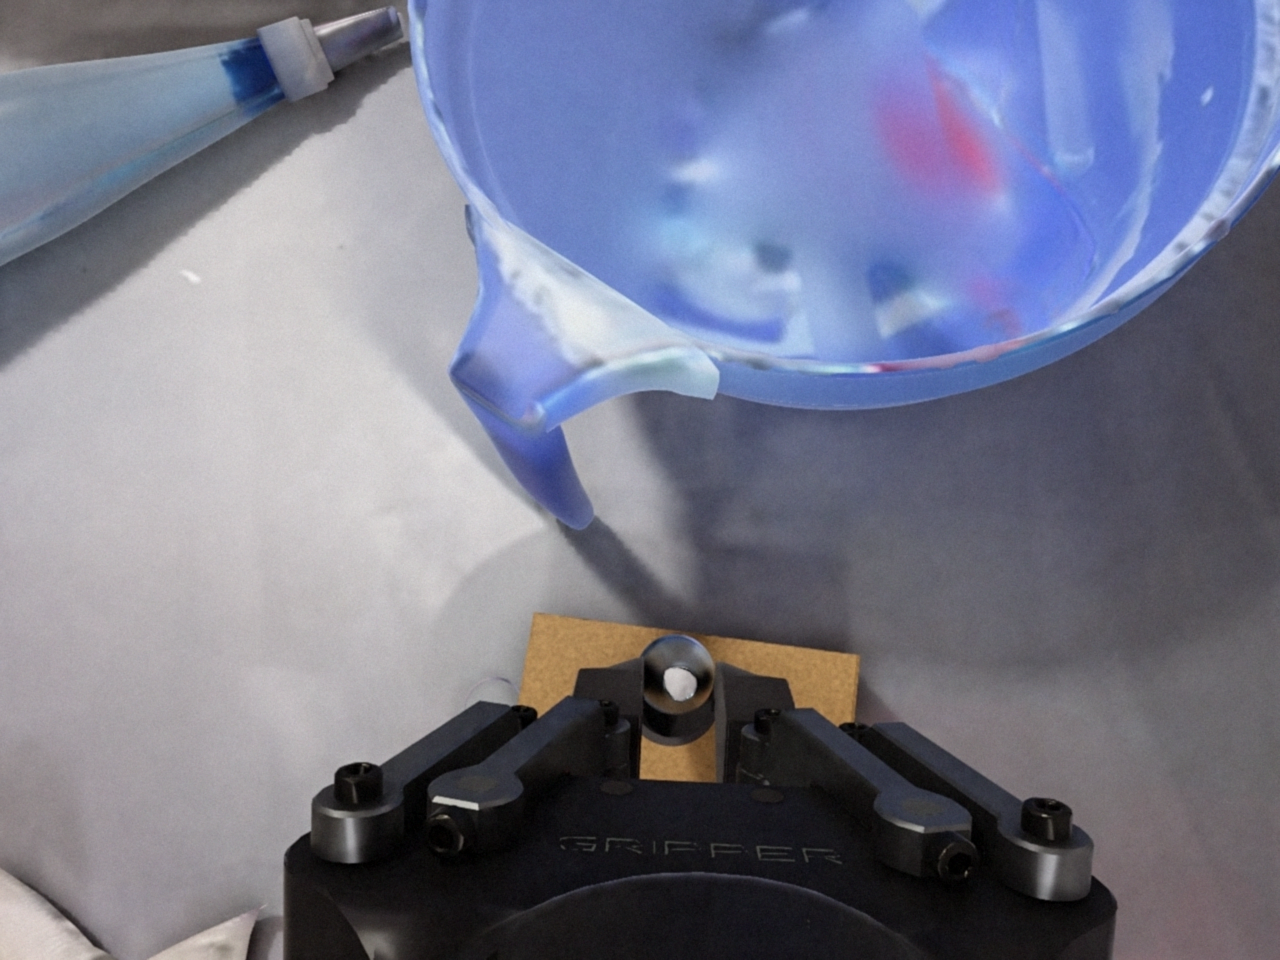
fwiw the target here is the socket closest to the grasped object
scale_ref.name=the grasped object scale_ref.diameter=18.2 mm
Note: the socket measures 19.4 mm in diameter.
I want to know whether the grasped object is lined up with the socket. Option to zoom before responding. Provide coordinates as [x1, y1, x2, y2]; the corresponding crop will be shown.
[590, 600, 770, 780]
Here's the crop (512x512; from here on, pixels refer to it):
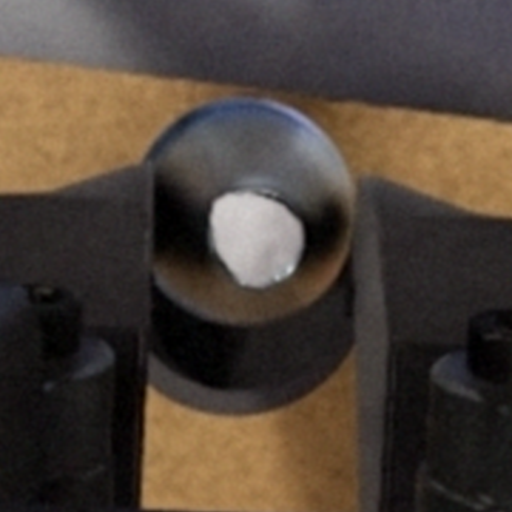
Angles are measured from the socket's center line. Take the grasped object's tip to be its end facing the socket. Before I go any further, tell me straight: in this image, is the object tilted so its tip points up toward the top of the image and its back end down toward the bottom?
Yes
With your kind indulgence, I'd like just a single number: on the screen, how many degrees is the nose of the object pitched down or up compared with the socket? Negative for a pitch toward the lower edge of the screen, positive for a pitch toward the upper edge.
+9°
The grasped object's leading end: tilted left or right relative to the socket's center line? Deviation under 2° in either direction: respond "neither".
left
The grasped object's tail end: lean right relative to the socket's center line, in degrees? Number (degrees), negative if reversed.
7
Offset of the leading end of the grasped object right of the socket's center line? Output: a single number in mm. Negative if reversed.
2
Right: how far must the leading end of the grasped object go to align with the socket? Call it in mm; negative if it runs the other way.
-2
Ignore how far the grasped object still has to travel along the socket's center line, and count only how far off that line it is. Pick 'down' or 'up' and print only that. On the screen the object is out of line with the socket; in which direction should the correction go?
down
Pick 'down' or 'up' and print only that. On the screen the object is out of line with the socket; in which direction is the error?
up
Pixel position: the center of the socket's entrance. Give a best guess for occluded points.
x=233, y=274
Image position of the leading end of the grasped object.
x=242, y=210
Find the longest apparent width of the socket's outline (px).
230 px
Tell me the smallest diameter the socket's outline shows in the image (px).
223 px
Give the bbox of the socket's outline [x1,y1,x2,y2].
[121, 161, 346, 390]
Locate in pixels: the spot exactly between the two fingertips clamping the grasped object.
x=244, y=203
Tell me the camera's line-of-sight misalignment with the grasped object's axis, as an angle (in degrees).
4°
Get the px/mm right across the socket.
11.5
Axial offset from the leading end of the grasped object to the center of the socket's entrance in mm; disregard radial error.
Unclear from nearly end-on: about 0 to 22 mm. A look from the side would help.
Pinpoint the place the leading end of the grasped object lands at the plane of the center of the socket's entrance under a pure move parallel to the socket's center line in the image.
x=258, y=228
